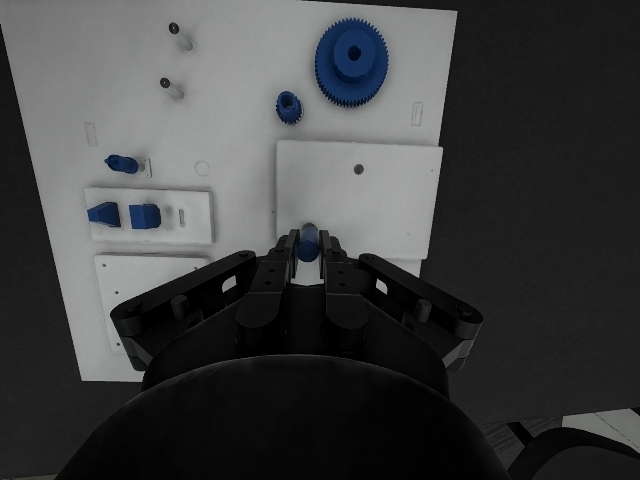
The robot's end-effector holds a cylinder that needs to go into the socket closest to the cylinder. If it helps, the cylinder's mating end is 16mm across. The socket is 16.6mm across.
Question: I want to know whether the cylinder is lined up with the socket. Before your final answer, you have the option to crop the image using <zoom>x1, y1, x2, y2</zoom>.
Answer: <zoom>260, 180, 360, 280</zoom>
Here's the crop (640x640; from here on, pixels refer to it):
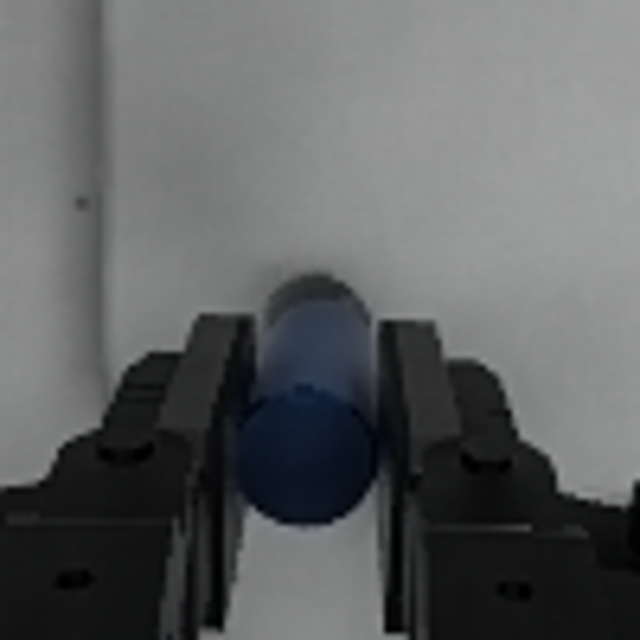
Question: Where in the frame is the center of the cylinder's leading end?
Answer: (322, 352)
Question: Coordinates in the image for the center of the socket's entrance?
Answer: (314, 330)
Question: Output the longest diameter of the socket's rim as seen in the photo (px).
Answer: 112 px
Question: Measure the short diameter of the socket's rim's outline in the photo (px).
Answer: 109 px
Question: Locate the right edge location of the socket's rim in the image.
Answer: (370, 330)
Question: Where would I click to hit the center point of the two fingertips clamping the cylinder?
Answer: (313, 415)
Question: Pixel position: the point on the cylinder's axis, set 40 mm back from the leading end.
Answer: (310, 433)
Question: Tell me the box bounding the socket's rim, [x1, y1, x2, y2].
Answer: [258, 276, 369, 385]
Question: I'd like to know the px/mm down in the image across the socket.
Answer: 6.6
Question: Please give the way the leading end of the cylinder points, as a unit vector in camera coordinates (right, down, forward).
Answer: [-0.01, -0.26, 0.97]
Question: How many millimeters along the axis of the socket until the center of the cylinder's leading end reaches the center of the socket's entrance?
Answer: Can't tell exactly when looking along the axis: probably 0 to 18 mm. A look from the side would help.
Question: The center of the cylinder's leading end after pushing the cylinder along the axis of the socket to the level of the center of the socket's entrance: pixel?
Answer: (323, 343)
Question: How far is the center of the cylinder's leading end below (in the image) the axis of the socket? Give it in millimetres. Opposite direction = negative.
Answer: 2
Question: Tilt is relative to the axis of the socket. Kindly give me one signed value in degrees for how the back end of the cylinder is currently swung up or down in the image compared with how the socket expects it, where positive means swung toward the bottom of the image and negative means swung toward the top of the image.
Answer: +3°
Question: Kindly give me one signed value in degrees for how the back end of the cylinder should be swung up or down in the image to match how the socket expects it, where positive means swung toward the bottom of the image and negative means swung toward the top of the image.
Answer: -3°
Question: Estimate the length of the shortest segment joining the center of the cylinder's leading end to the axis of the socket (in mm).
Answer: 2 mm
